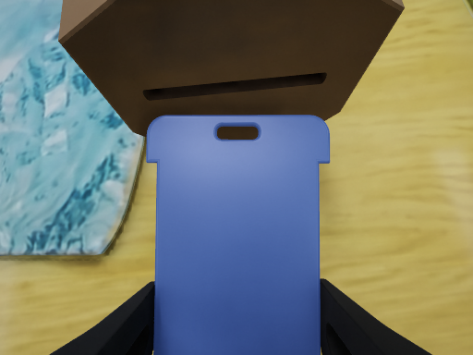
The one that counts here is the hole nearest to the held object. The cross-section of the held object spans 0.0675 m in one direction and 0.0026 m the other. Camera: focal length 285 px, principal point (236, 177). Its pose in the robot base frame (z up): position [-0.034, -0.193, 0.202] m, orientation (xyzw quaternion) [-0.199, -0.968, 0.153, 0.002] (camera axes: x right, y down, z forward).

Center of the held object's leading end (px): (237, 115)
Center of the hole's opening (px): (235, 86)
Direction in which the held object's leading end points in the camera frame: [0.01, -1.00, 0.05]
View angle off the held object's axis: 75 degrees

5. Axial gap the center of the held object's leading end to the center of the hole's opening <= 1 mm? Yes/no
No
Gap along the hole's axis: 0.014 m
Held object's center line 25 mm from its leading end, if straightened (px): (244, 179)
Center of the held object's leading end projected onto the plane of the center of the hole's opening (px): (234, 82)

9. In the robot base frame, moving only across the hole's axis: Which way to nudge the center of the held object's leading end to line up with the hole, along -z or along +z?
-z

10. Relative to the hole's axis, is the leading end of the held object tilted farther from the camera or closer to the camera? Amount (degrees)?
15 degrees closer

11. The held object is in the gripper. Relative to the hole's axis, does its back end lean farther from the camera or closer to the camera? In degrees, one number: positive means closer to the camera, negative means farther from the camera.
-15

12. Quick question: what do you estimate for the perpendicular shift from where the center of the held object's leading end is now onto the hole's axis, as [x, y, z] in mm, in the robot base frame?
[-0.2, 0.1, -2.9]

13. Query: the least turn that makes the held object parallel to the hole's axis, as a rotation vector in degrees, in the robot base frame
[14, -4, 7]

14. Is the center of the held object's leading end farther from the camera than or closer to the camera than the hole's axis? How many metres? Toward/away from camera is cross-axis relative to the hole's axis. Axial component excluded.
0.003 m closer

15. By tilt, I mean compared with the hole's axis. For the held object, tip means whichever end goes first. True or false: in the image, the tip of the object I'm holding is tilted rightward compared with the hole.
True

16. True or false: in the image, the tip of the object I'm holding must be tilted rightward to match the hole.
False

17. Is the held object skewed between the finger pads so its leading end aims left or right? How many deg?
0 degrees
